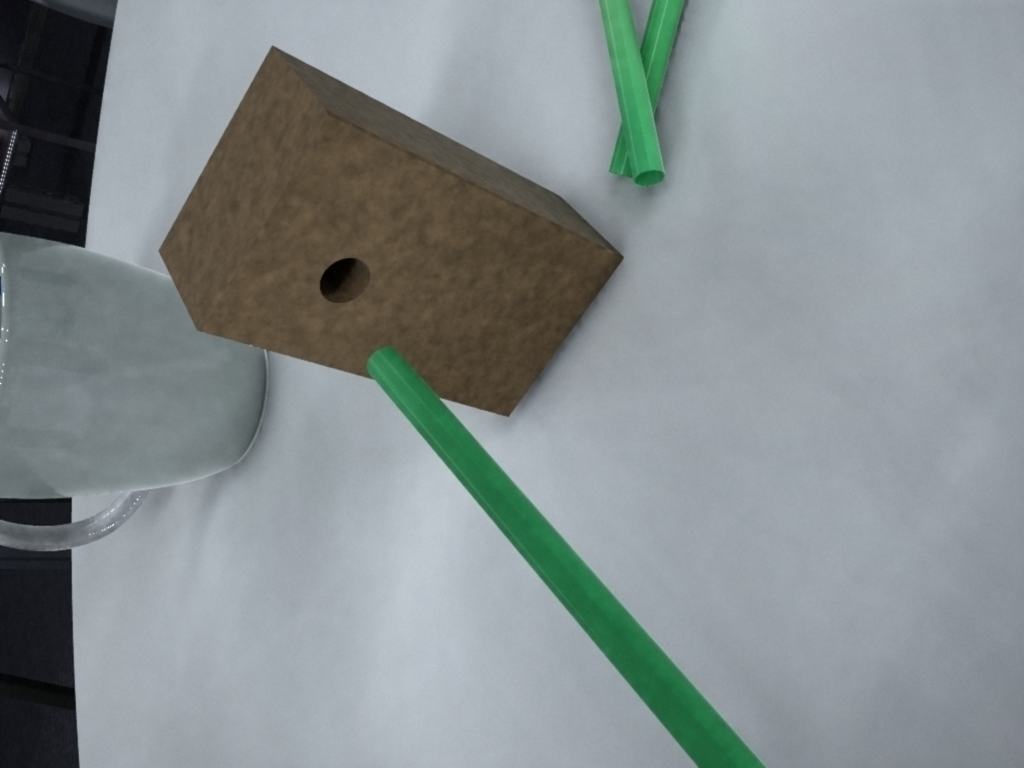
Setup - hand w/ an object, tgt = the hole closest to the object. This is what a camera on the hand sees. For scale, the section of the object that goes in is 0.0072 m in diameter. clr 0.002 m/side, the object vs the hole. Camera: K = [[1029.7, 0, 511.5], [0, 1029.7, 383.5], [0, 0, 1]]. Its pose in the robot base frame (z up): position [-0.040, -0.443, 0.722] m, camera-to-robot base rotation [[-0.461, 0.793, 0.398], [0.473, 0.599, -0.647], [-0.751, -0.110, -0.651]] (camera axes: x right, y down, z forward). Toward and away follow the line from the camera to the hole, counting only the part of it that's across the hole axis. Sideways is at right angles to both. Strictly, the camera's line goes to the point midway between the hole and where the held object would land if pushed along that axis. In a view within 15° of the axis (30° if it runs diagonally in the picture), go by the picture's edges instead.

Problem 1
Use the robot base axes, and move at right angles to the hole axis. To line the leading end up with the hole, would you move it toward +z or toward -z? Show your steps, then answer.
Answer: Move to the right ≈ 2.9 mm, along [-0.79, 0.00, -0.61]
Move away from the viewer ≈ -4.3 mm, along [0.61, 0.00, -0.79]
z: 2.9 × -0.61 + -4.3 × -0.79 = 1.6 mm
Final answer: +z
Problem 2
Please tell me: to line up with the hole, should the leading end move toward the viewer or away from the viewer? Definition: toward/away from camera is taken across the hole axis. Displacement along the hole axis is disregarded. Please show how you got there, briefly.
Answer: Leading end at [383, 361], hole at [345, 280]
Gap along the axis ≈ 22.1 mm
Pushed straight in, it lands at [342, 301]
Its miss has a component of 15.8 px away from the viewer
Scale that way ≈ 3.64 px/mm
Offset = 15.8 / 3.64 = 4.3 mm
Final answer: Toward
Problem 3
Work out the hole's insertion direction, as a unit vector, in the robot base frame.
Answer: [0.00, -1.00, 0.00]
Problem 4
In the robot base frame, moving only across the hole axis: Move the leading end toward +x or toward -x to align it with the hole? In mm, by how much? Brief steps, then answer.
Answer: Move to the right ≈ 2.9 mm, along [-0.79, 0.00, -0.61]
Move away from the viewer ≈ -4.3 mm, along [0.61, 0.00, -0.79]
x: 2.9 × -0.79 + -4.3 × 0.61 = -4.9 mm
Final answer: -x, 4.9 mm
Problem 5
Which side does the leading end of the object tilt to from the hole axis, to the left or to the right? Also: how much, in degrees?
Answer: Left, 5 degrees
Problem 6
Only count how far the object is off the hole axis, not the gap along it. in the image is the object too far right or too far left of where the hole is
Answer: too far left
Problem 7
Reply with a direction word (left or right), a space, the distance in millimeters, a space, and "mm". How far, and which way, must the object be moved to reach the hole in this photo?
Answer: right 2.9 mm
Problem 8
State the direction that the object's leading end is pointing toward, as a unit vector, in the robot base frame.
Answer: [0.05, -1.00, 0.07]
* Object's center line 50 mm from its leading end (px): [522, 522]
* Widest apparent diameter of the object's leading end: 36 px
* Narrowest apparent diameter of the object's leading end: 25 px
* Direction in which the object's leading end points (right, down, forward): [-0.55, -0.56, 0.62]
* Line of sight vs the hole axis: 40 degrees
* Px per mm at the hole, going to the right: 4.7
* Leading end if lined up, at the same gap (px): [386, 340]
